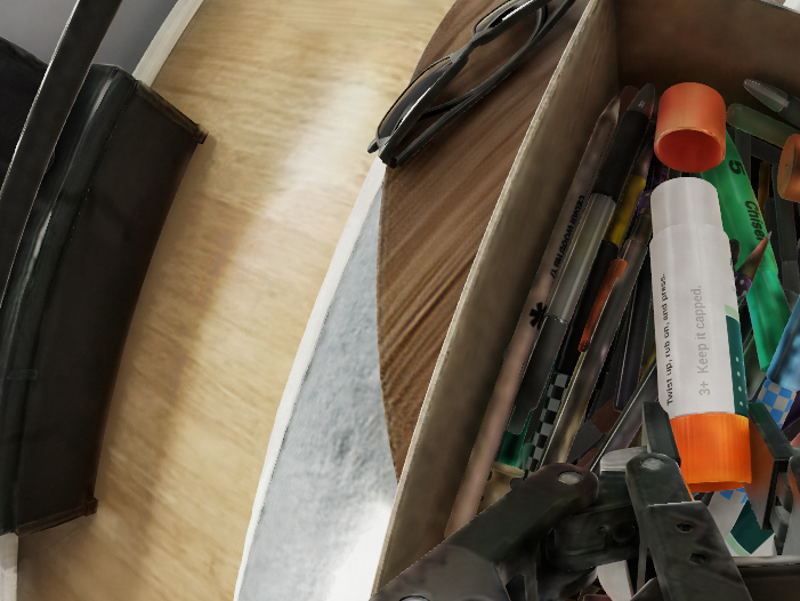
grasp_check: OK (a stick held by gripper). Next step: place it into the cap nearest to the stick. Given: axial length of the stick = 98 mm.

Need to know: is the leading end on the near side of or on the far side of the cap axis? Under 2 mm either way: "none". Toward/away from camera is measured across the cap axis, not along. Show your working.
Leading end at [684, 197], cap at [689, 151]
Gap along the axis ≈ 21.6 mm
Pushed straight in, it lands at [687, 151]
Its miss has a component of 0.2 px to the far side
Scale that way ≈ 1.73 px/mm
Offset = 0.2 / 1.73 = 0.1 mm
Final answer: none
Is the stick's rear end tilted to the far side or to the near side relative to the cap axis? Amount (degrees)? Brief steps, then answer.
If it were straight, the stick would be seen about 54° from end-on
It's seen about 54° from end-on
Its rear end leans 54 - 54 = 0°
Final answer: 0 degrees
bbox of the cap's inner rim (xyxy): [656, 129, 722, 171]
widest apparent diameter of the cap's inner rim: 66 px
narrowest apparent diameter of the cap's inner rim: 41 px
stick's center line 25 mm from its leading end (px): [690, 259]
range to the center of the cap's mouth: 21.2 cm
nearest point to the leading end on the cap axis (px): [686, 197]
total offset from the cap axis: 0.8 mm
